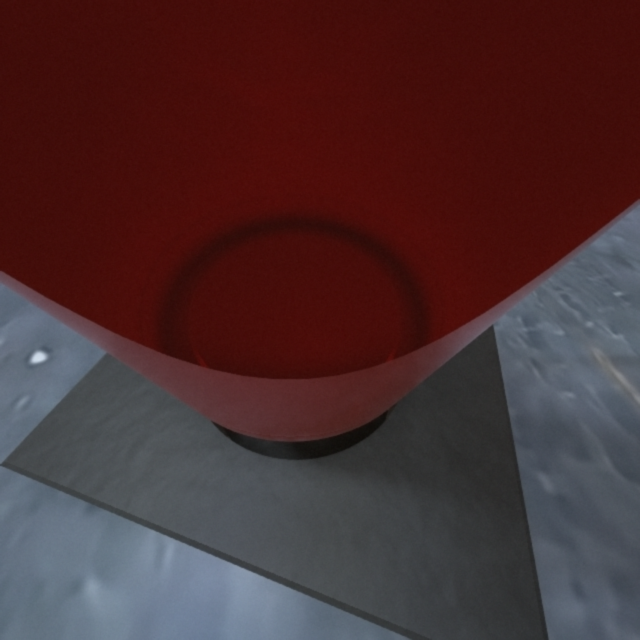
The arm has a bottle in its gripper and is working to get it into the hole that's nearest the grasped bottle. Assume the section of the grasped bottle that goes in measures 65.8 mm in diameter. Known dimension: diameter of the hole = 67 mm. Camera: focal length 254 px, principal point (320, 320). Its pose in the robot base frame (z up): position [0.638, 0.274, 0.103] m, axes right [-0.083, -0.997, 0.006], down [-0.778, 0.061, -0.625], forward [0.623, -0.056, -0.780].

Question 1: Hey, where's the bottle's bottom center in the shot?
(298, 303)
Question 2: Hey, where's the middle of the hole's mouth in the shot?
(302, 343)
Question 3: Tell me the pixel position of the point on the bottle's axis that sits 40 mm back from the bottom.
(294, 118)
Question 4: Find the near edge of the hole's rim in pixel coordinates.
(312, 458)
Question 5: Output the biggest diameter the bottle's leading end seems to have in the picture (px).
261 px
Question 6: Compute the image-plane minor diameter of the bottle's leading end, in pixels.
218 px
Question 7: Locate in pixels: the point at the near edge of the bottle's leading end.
(309, 441)
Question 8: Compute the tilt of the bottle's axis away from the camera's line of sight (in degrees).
36 degrees
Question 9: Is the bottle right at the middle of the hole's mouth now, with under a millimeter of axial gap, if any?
no
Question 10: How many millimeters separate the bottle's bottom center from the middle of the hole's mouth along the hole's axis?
20.2 mm
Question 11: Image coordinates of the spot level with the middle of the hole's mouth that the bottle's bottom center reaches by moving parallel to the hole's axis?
(302, 346)
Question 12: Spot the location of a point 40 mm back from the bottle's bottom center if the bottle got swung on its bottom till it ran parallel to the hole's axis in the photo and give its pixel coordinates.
(280, 106)
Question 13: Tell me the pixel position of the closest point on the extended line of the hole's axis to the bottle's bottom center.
(298, 301)
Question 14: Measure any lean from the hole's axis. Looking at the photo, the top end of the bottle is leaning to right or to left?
right
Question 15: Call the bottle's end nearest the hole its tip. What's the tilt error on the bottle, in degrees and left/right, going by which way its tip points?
2° left
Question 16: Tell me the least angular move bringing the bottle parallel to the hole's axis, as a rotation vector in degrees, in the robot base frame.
[-3, 7, 0]
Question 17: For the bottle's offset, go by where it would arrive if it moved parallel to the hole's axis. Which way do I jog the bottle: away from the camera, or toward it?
away
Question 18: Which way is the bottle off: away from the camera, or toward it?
toward
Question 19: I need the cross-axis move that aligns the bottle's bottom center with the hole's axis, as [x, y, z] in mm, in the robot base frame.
[1.0, 0.0, 0.0]
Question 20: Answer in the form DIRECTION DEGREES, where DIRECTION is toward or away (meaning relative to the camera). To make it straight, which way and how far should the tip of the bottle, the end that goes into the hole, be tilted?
toward 7
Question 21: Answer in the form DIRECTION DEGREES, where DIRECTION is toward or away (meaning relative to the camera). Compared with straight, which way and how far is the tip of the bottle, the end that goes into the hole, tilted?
away 7
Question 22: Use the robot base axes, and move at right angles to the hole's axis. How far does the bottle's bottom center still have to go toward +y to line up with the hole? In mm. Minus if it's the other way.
0.0
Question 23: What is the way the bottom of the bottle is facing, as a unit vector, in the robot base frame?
[0.12, 0.04, -0.99]
